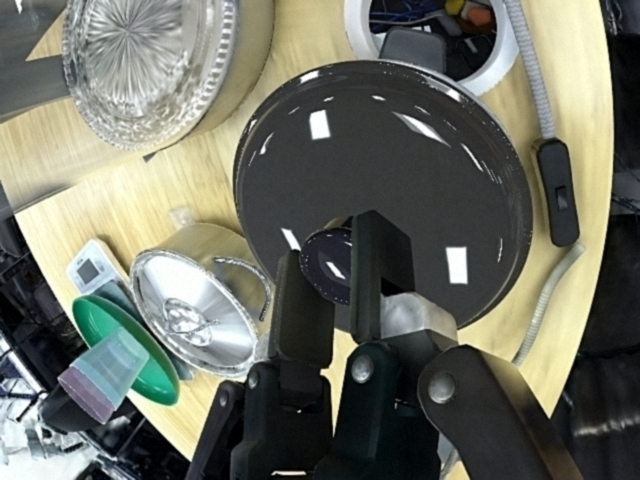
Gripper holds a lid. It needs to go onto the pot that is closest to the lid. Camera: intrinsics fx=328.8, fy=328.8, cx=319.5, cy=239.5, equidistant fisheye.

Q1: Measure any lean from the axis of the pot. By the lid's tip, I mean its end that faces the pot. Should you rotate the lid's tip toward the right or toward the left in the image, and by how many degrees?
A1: Toward the left, 4°
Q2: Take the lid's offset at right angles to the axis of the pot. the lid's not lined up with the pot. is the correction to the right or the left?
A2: to the right
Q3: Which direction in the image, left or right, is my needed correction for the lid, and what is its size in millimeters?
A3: Right, 1.0 mm
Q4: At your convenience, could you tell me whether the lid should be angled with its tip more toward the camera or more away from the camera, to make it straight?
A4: Away
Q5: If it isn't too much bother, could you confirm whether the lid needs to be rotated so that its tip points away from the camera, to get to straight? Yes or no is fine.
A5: Yes
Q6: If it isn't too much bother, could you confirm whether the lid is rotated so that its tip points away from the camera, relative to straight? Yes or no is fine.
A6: No
